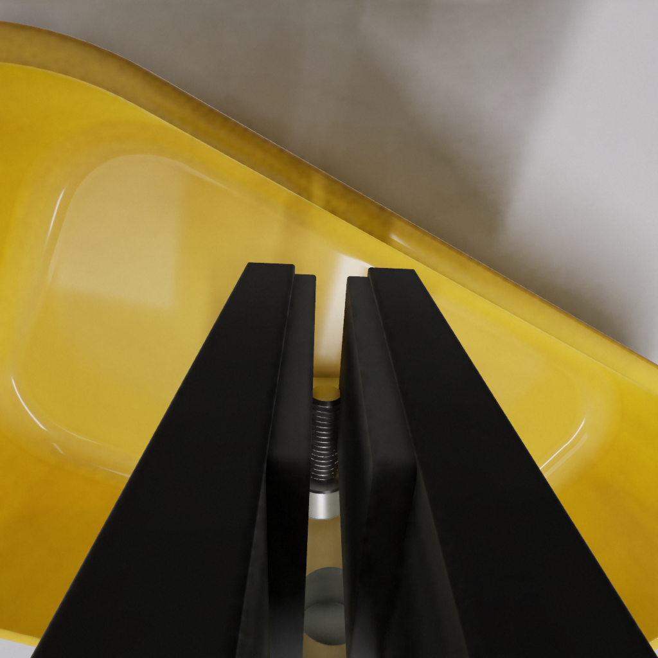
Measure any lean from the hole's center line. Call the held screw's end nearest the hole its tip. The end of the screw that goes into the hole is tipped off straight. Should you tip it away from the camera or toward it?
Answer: away
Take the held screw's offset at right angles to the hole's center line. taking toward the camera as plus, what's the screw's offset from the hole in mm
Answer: +1 mm
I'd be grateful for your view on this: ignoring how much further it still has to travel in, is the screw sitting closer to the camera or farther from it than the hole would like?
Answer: closer
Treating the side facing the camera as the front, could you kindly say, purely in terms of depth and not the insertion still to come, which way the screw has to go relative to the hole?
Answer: Toward the back
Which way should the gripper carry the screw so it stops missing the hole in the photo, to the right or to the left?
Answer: It should carry it to the right.
